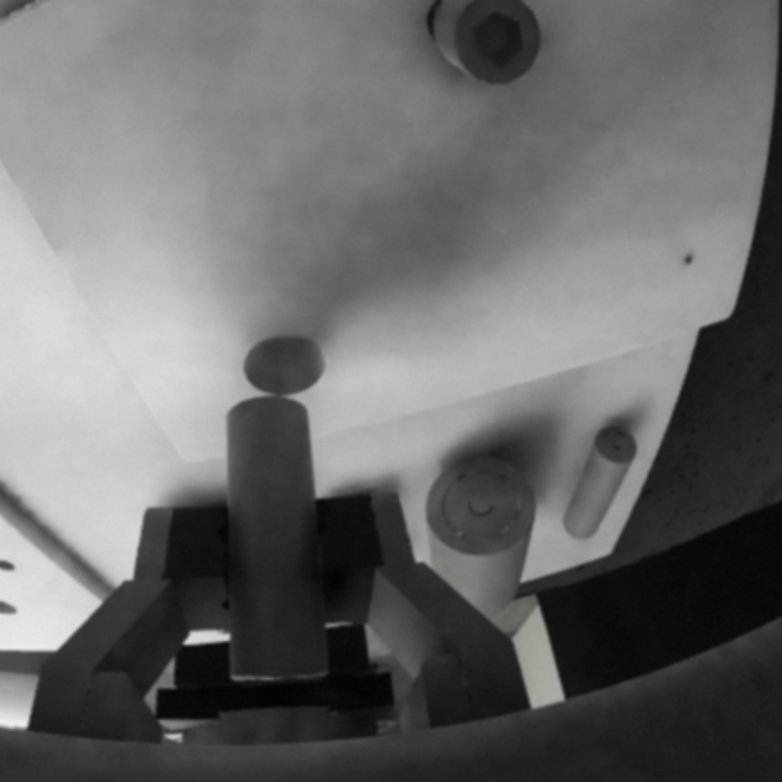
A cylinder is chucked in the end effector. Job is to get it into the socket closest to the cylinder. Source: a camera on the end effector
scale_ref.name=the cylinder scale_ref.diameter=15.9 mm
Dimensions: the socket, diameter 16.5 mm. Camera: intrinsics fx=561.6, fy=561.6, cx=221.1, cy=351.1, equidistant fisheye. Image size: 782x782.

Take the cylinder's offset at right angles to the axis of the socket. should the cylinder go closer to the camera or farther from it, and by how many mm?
closer to the camera, 1.9 mm

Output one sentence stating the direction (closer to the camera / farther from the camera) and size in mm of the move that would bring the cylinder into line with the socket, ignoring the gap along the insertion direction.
Move it 1.9 mm closer to the camera.

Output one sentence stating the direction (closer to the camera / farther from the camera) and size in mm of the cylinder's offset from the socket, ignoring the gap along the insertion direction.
The cylinder is 1.9 mm farther from the camera.

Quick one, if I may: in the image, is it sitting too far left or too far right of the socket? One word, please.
left

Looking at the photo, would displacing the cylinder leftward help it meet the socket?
No

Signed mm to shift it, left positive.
-4.5 mm

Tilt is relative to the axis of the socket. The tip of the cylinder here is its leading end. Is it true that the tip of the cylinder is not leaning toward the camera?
No
